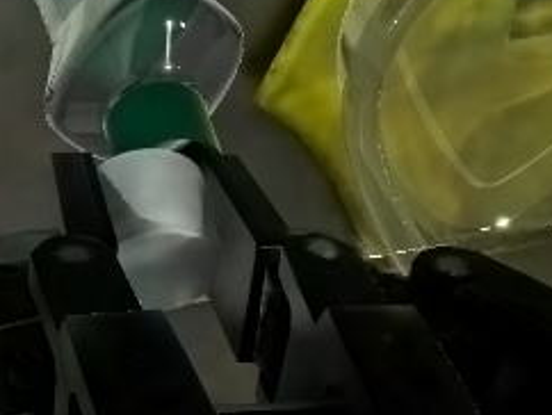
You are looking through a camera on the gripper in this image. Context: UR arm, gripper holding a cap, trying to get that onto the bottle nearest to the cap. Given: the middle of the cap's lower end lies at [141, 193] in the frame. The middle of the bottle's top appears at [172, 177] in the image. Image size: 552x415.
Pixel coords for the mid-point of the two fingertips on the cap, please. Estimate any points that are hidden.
[137, 212]
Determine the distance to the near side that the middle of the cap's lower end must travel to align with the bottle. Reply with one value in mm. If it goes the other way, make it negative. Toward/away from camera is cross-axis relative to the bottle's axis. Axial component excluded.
-2.4
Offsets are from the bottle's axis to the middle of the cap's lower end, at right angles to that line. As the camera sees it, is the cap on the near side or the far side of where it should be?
the near side
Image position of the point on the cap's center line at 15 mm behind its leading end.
[154, 258]
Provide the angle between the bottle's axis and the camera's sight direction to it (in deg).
44.2°
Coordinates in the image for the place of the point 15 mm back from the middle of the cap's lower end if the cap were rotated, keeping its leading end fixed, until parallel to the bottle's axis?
[156, 254]
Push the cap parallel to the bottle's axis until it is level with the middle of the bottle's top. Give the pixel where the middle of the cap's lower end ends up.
[138, 176]
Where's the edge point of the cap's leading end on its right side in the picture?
[204, 178]
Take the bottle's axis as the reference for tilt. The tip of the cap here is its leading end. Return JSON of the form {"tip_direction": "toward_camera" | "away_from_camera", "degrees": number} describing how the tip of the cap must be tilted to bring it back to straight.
{"tip_direction": "away_from_camera", "degrees": 4.0}
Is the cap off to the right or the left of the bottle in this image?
The left
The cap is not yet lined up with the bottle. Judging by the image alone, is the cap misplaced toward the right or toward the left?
Toward the left
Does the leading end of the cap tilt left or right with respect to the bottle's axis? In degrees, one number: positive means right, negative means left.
1.8
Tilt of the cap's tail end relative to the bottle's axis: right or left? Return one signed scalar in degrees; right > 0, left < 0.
-1.8
